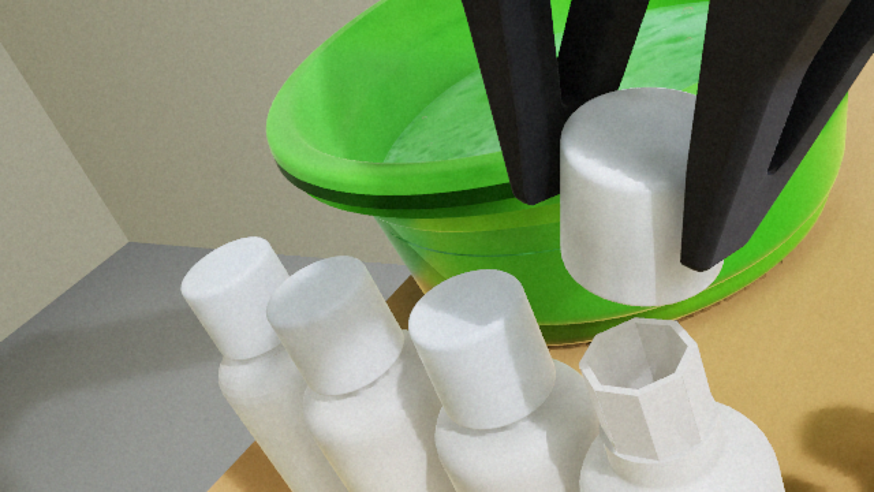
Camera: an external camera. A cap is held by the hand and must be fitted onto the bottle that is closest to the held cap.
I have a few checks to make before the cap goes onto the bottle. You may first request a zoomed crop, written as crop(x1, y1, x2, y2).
crop(390, 10, 850, 470)
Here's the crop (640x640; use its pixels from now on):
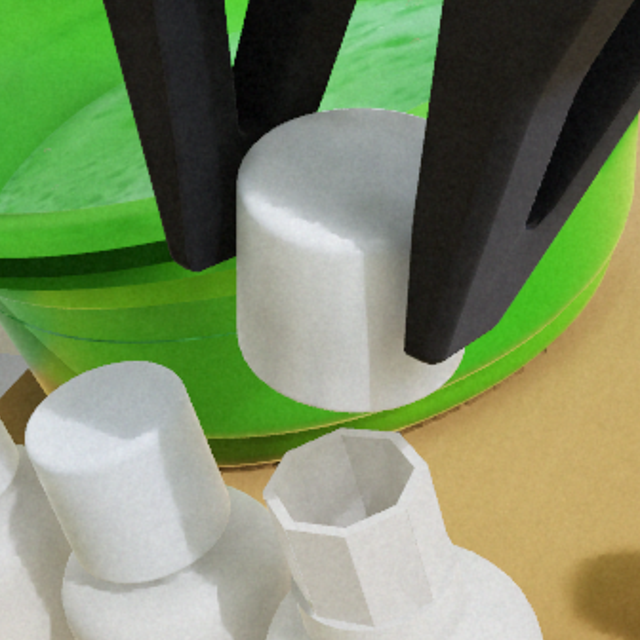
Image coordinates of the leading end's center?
(349, 334)
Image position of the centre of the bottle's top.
(342, 479)
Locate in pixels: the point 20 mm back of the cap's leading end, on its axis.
(358, 192)
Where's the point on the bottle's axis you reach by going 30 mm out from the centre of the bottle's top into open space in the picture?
(276, 276)
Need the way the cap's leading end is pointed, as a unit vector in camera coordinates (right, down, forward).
[0.11, 0.73, 0.67]
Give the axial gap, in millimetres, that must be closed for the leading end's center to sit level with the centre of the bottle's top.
19 mm
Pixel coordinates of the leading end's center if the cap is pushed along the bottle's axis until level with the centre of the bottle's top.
(387, 462)
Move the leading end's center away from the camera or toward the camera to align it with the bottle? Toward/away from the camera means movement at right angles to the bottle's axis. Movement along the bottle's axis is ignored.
toward
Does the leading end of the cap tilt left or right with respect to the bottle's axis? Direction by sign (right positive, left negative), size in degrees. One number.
-14
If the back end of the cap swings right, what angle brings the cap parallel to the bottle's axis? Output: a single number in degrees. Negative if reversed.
-14
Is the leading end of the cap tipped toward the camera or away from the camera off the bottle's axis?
away
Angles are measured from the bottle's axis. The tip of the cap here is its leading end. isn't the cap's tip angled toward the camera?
no
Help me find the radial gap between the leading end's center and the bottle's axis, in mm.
6 mm
